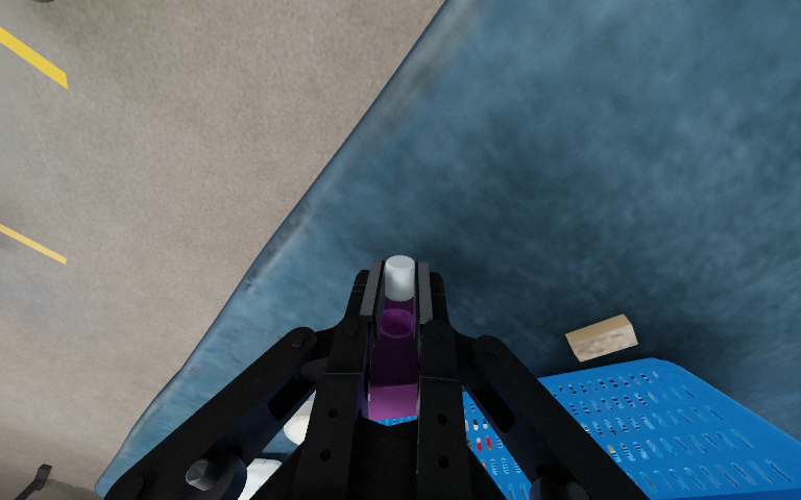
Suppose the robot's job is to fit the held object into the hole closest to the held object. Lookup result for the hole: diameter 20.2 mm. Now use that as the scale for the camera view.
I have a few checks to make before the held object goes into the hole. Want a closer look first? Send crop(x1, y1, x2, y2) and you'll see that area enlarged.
crop(300, 220, 450, 370)
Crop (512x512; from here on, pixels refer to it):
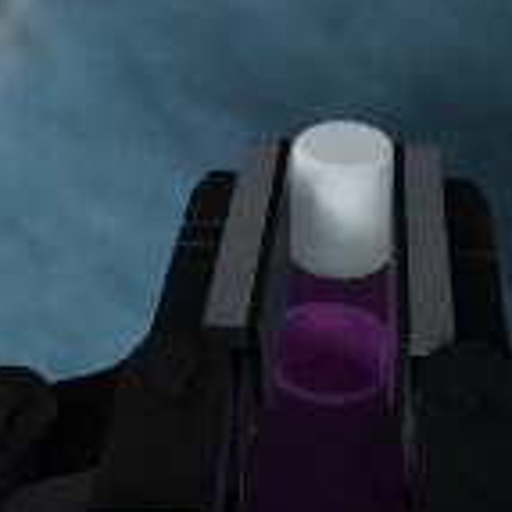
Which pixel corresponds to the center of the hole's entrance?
(330, 349)
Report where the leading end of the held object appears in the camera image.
(339, 245)
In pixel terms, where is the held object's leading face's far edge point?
(342, 215)
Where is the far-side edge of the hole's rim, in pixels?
(333, 308)
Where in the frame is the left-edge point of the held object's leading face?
(287, 242)
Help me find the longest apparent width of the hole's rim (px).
117 px
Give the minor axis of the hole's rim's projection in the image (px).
86 px
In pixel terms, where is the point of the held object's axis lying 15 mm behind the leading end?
(343, 164)
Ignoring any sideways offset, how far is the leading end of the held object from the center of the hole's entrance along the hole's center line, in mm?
24.9 mm
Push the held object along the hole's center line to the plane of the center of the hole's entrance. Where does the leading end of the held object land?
(330, 360)
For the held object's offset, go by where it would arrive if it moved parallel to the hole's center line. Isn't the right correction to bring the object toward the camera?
No
